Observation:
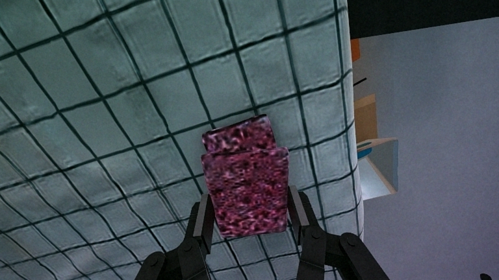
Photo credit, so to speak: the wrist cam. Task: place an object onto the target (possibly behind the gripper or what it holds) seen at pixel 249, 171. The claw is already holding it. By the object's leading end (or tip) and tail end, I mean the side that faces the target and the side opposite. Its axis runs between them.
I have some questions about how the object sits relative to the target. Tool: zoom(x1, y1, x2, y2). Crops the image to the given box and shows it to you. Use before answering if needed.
zoom(140, 50, 350, 260)
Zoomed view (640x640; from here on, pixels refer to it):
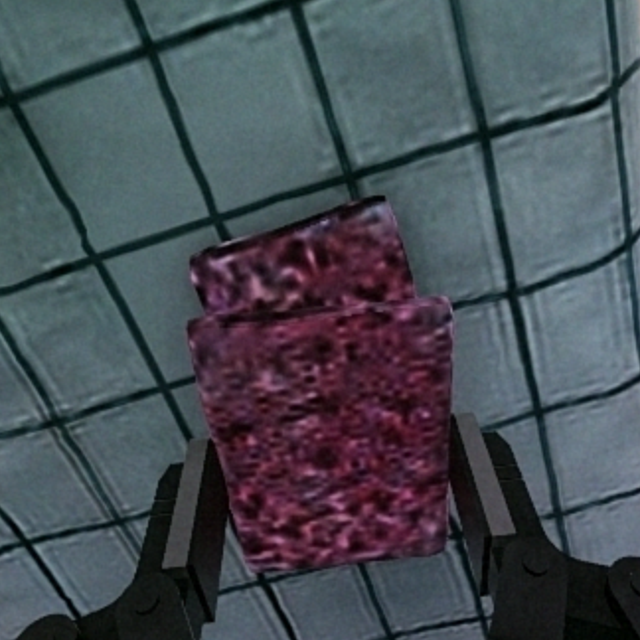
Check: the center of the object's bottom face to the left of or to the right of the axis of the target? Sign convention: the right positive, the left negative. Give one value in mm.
-0.7
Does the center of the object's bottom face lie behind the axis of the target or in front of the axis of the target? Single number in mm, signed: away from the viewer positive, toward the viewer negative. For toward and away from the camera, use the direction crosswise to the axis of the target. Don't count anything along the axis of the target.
6.3
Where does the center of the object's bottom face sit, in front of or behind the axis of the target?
Behind
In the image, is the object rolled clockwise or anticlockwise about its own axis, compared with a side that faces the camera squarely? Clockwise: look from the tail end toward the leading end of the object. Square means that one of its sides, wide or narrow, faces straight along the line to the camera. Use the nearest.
Anticlockwise
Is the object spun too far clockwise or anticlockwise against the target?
clockwise
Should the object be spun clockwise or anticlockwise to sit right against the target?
anticlockwise
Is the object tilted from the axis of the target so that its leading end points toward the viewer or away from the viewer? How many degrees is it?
8° toward
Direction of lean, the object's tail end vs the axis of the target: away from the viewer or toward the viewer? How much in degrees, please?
8° away
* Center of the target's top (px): x=334, y=369
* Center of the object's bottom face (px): x=334, y=445
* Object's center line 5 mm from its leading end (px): x=335, y=460
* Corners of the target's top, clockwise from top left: x=179, y=261, x=389, y=196, x=465, y=459, x=291, y=504
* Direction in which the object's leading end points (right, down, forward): [-0.05, -0.52, 0.85]
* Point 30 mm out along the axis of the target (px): x=337, y=432
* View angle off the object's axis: 48°
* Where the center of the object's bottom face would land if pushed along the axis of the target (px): x=332, y=386
